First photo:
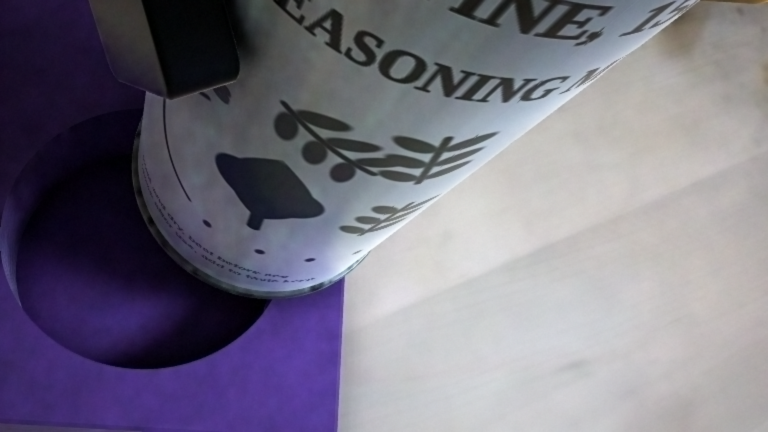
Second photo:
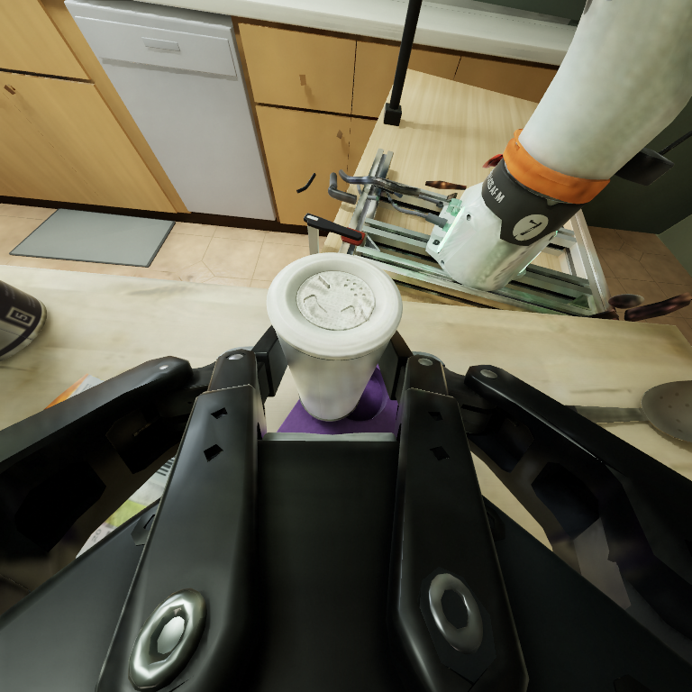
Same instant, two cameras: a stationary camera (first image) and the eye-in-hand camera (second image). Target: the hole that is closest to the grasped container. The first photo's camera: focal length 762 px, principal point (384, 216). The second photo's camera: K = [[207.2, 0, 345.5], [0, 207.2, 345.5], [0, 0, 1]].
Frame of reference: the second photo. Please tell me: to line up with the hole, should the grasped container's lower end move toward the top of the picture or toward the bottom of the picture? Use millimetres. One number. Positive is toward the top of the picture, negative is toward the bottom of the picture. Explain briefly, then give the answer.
Bottom at (330, 388), hole at (358, 388)
Gap along the axis ≈ 4.6 mm
Pushed straight in, it lands at (330, 390)
Its miss has a component of 2.0 px toward the bottom of the picture
Scale that way ≈ 1.17 px/mm
Offset = 2.0 / 1.17 = 1.7 mm
=> 1.7

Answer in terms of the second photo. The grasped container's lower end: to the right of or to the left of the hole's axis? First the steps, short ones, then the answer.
Bottom at (330, 388), hole at (358, 388)
Gap along the axis ≈ 4.6 mm
Pushed straight in, it lands at (330, 390)
Its miss has a component of 28.5 px to the left
Scale that way ≈ 1.17 px/mm
Offset = 28.5 / 1.17 = 24.4 mm
=> left

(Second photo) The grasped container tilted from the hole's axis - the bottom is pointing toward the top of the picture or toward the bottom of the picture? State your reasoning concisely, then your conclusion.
Bottom at (330, 388)
50 mm back along its center line: (332, 363)
If it were straight, that would be at (332, 369)
The difference has a component of 6.3 px toward the top of the picture
At about 1.55 px/mm, that's 6.3 / 1.55 = 4.1 mm
Its rear end leans asin(4.1 / 50) = 5° that way, so its bottom points toward the bottom of the picture
=> down

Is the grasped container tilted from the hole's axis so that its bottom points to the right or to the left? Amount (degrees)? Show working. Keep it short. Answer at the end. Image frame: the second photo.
Bottom at (330, 388)
50 mm back along its center line: (332, 363)
If it were straight, that would be at (332, 369)
The difference has a component of 0.4 px to the left
At about 1.64 px/mm, that's 0.4 / 1.64 = 0.2 mm
Its rear end leans asin(0.2 / 50) = 0° that way
=> 0°
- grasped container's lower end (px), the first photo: (268, 171)
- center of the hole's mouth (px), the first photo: (152, 230)
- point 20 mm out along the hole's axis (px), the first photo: (155, 190)
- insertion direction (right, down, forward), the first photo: [-0.29, 0.35, 0.89]
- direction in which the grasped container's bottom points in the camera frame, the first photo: [-0.34, 0.28, 0.90]
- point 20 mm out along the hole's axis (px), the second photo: (362, 382)
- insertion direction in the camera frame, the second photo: [-0.09, 0.42, 0.90]
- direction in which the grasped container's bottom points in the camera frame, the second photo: [-0.09, 0.50, 0.86]
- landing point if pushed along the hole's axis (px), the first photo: (264, 180)

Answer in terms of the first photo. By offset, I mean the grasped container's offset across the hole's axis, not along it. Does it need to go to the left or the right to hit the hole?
left

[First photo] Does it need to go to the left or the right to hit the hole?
left
